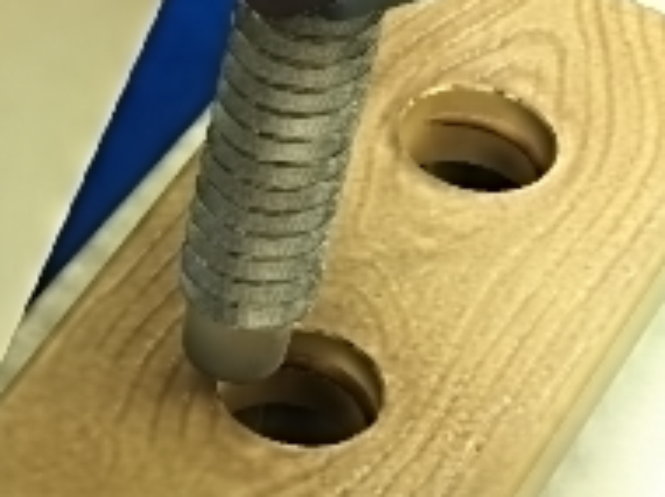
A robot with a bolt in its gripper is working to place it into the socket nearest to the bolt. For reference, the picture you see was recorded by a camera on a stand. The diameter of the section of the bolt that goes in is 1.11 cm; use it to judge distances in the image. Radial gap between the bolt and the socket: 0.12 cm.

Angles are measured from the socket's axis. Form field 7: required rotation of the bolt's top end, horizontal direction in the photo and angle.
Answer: Left, 2°
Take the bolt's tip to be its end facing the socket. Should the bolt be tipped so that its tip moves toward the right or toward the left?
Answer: Its tip should move toward the right.
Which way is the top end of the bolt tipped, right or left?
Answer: It's tipped right.
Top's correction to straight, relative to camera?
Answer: 2° toward the camera.
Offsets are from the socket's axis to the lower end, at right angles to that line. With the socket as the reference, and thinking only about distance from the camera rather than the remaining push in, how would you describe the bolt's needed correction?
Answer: Further from the camera
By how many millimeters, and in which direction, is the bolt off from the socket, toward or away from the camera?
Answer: 1 mm toward the camera
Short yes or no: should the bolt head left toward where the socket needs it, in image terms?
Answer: No
